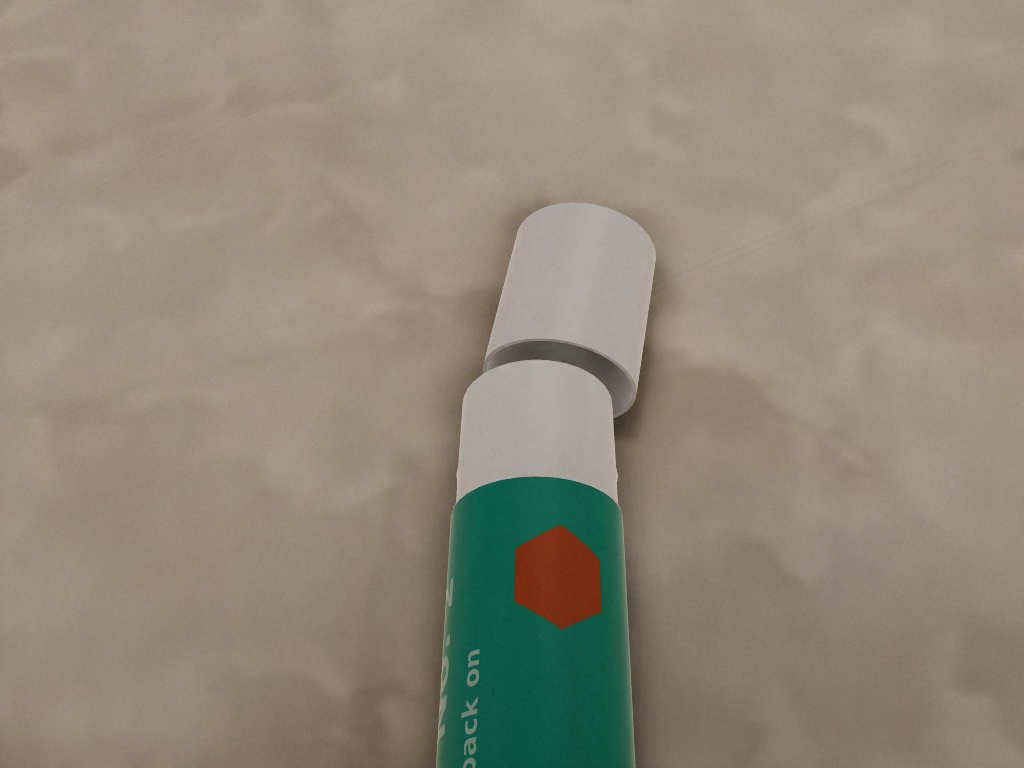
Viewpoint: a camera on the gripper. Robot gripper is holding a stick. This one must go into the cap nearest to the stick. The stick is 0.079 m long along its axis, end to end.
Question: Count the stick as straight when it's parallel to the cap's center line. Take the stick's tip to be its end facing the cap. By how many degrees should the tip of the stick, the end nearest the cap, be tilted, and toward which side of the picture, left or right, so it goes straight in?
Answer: 9° to the right
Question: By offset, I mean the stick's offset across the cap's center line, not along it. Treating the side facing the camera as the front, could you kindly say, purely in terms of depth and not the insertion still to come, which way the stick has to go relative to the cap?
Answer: Toward the back
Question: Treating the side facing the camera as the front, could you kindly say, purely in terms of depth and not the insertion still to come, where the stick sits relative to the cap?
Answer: In front of it
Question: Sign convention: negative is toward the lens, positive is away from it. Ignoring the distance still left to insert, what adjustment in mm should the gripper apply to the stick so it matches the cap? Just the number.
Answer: 2.9
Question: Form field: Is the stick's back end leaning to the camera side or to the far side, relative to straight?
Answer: The back end leans 6° to the camera side.
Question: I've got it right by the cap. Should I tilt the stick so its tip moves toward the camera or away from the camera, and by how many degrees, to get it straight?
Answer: Tip toward the camera, 6°
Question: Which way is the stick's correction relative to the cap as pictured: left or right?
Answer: Right
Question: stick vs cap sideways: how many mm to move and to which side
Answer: 2.1 mm, right
